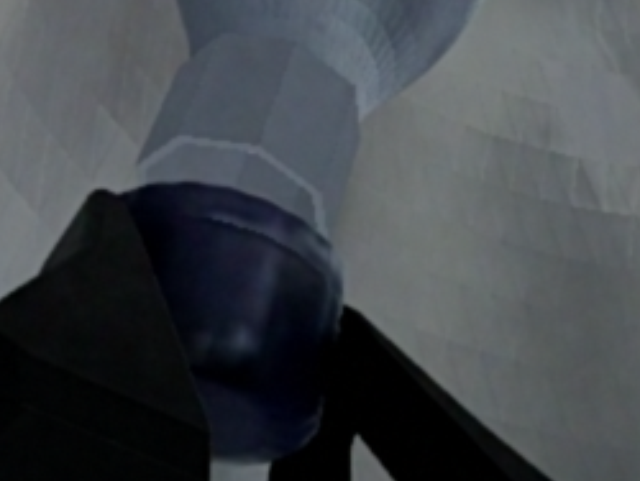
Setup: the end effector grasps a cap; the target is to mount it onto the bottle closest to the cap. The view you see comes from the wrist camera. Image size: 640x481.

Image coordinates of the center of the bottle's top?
(231, 205)
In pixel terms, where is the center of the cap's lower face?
(220, 246)
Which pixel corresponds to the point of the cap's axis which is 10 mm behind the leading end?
(203, 312)
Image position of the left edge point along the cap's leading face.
(99, 211)
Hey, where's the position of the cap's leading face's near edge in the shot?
(245, 181)
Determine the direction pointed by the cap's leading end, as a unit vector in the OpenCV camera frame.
[0.22, -0.75, 0.62]
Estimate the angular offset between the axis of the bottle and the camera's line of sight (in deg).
54.0
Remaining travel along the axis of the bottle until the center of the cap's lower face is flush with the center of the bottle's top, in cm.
1.09 cm
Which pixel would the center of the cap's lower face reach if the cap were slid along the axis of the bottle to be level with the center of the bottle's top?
(243, 184)
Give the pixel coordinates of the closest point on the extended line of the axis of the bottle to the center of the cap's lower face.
(209, 266)
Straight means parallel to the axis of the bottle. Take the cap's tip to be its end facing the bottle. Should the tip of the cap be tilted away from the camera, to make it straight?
Yes
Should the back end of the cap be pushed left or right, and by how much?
Left, 5.0°
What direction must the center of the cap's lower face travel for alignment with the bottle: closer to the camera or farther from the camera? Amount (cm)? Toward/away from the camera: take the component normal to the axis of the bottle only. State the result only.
0.55 cm farther
